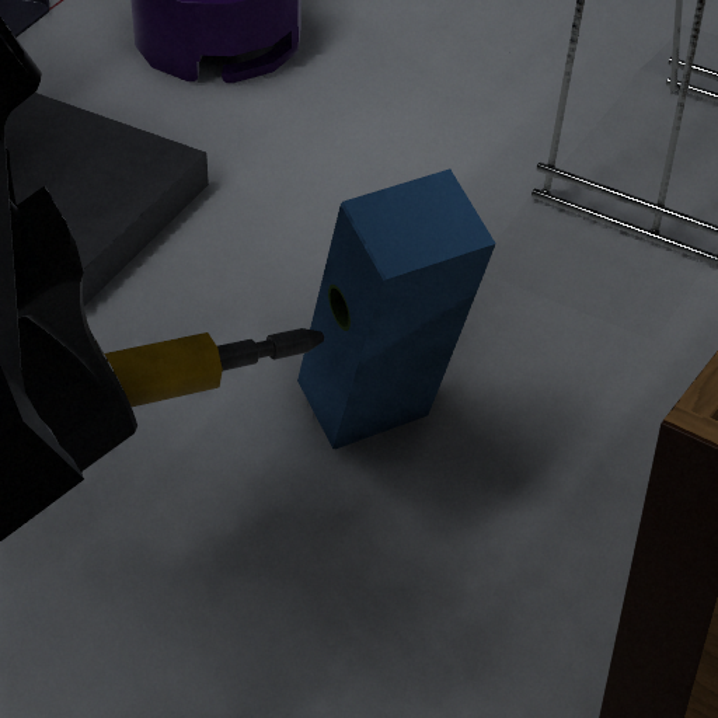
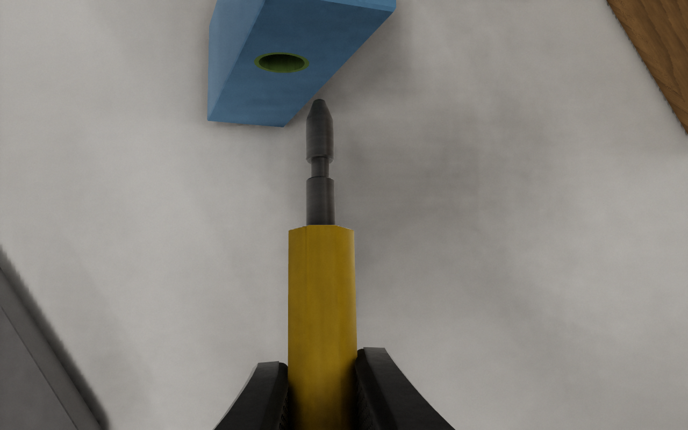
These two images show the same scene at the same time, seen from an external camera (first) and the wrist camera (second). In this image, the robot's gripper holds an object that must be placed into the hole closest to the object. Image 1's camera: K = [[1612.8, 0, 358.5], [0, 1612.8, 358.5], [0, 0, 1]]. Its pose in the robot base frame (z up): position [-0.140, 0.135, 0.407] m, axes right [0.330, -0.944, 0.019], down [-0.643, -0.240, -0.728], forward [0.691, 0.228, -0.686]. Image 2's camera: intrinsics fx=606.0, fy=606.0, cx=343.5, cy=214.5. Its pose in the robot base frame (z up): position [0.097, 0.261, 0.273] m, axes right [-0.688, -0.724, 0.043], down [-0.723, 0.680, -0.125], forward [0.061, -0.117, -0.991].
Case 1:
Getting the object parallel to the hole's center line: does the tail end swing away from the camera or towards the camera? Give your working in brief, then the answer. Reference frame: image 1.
Leading end at x=322, y=336
30 mm back along its center line: x=207, y=361
If it were straight, that would be at x=206, y=375
The difference has a component of 3.9 px towards the camera
At about 1.14 px/mm, that's 3.9 / 1.14 = 3.4 mm
Its tail end leans asin(3.4 / 30) = 7° that way, so its leading end points away from the camera
So: Away

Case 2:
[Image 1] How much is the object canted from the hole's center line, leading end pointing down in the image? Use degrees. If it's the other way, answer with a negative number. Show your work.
Leading end at x=322, y=336
30 mm back along its center line: x=207, y=361
If it were straight, that would be at x=206, y=375
The difference has a component of 13.3 px up in the image
At about 4.32 px/mm, that's 13.3 / 4.32 = 3.1 mm
Its tail end leans asin(3.1 / 30) = 6° that way, so its leading end points down in the image
So: 6

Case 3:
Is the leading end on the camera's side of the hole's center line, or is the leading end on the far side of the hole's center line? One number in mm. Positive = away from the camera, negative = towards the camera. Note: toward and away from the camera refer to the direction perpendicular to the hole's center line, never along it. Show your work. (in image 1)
Image 1: leading end at x=322, y=336, hole at x=339, y=307
Image 2: leading end at x=319, y=100, hole at x=281, y=63
Let g be the gap along the axis, d the offset away from image 1's camera, and s the offset downward in image 1
s ≈ 5.3 mm
In image 1 it looks 6.0 mm out along the axis: 0.94 g + 0.35 d = 6.0
In image 2 it looks 8.1 mm across the axis (right is positive): -0.66 d + 0.75 s = 8.1
Solving: g = 8.7 mm, d = -6.2 mm
So: -6.2
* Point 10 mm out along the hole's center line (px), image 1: x=302, y=319
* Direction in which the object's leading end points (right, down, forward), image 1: [0.87, -0.19, 0.45]
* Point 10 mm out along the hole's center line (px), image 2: x=281, y=107
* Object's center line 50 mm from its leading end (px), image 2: x=321, y=336
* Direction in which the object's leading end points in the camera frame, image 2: [-0.02, -0.96, 0.27]
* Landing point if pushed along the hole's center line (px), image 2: x=319, y=62
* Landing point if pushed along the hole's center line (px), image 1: x=354, y=325

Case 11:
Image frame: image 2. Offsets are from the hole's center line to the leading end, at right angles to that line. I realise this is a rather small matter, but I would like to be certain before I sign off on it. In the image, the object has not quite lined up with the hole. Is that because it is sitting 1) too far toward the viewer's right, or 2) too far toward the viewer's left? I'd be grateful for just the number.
1

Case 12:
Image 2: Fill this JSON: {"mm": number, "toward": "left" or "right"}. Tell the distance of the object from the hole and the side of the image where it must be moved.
{"mm": 8.2, "toward": "left"}
